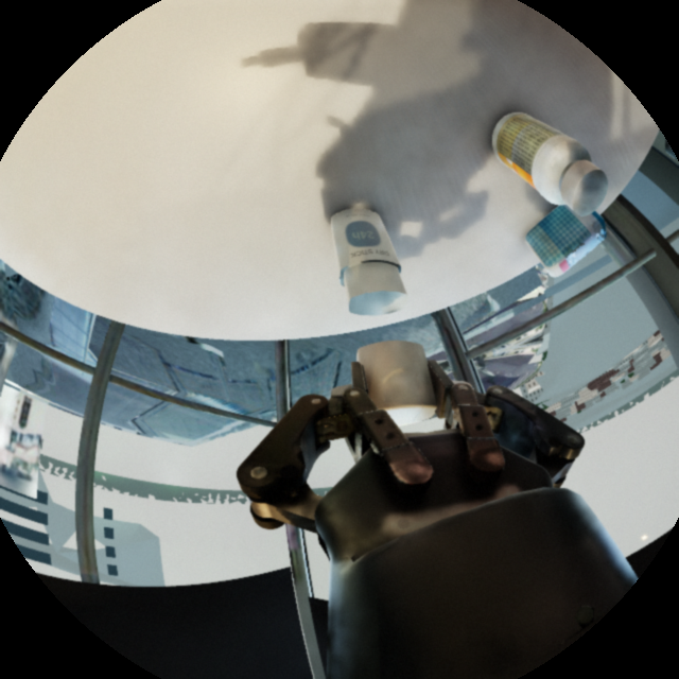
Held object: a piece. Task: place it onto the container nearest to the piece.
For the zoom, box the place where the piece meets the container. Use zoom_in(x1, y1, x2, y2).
zoom_in(280, 270, 460, 450)
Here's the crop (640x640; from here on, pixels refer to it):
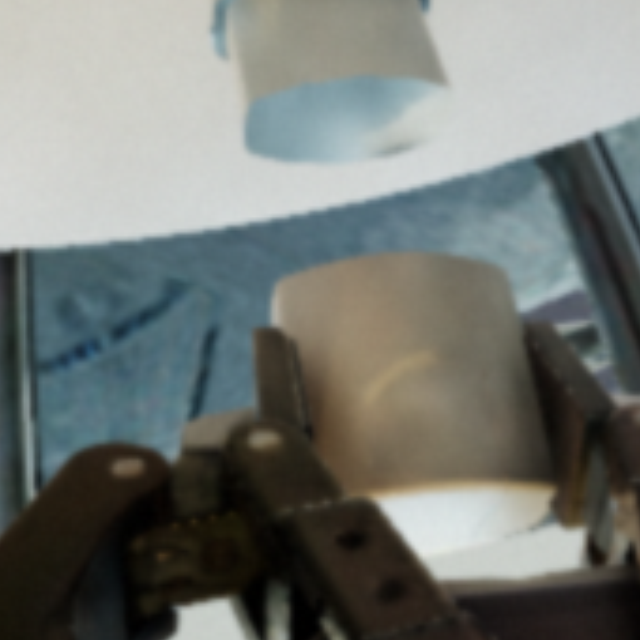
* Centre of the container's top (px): (349, 122)
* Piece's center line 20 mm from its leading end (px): (404, 392)
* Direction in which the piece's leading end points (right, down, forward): [-0.03, -0.79, 0.61]
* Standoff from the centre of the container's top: 27 mm
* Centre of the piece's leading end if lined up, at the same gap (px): (381, 246)
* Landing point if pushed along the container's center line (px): (361, 182)
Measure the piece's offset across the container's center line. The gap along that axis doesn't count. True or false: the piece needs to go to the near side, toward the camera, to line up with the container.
True
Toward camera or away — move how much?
20 mm toward the camera.
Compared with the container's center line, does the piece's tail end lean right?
No
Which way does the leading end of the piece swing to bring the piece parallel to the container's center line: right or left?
Left
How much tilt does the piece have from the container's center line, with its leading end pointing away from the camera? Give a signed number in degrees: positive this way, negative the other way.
7
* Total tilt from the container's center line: 8°
